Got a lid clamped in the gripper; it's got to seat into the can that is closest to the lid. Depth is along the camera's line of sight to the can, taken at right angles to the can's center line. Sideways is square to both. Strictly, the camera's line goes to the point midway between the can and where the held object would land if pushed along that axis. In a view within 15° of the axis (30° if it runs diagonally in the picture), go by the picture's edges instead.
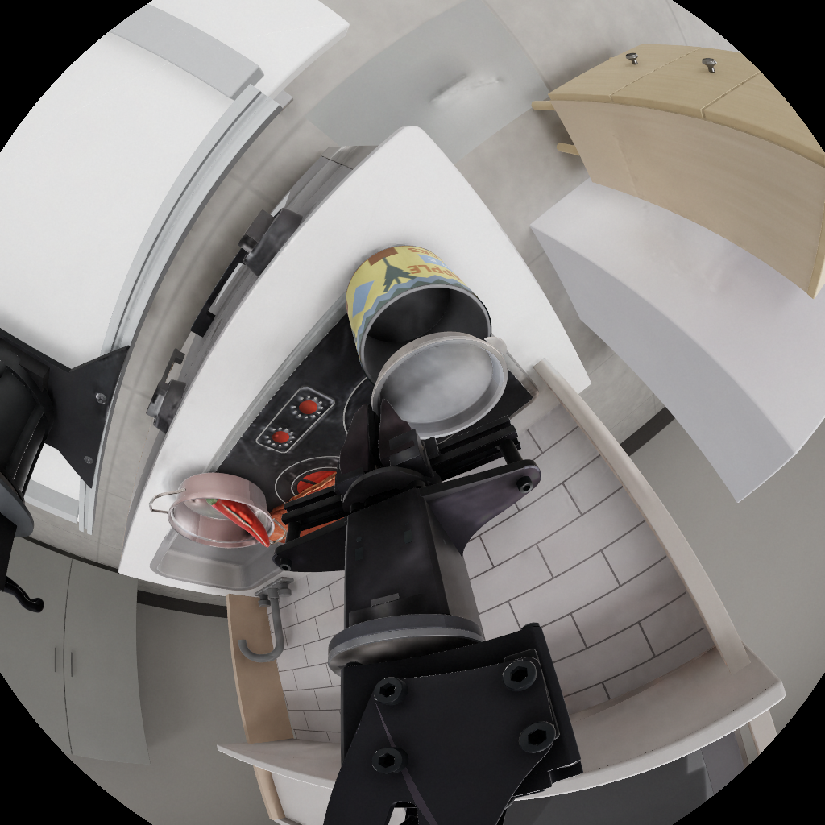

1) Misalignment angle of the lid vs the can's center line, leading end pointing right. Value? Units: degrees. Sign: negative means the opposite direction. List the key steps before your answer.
Leading end at (436, 381)
10 mm back along its center line: (443, 396)
If it were straight, that would be at (443, 395)
The difference has a component of 1.3 px left
At about 2.2 px/mm, that's 1.3 / 2.2 = 0.6 mm
Its back end leans asin(0.6 / 10) = 3° that way, so its leading end points right
So: 3
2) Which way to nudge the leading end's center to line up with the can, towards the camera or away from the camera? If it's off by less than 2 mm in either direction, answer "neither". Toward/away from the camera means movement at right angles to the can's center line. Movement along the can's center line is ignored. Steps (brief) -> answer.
Leading end at (436, 381), can at (428, 347)
Gap along the axis ≈ 5.9 mm
Pushed straight in, it lands at (432, 373)
Its miss has a component of 25.4 px away from the camera
Scale that way ≈ 1.59 px/mm
Offset = 25.4 / 1.59 = 16.0 mm
So: Towards
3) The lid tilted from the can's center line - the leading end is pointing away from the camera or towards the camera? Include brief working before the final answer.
Leading end at (436, 381)
10 mm back along its center line: (443, 396)
If it were straight, that would be at (443, 395)
The difference has a component of 0.5 px away from the camera
At about 1.47 px/mm, that's 0.5 / 1.47 = 0.3 mm
Its back end leans asin(0.3 / 10) = 2° that way, so its leading end points towards the camera
So: Towards
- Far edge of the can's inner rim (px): (448, 386)
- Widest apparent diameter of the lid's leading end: 122 px
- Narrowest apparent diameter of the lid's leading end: 83 px
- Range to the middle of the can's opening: 15.2 cm
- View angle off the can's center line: 40°
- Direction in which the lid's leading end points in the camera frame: [-0.23, -0.74, 0.63]
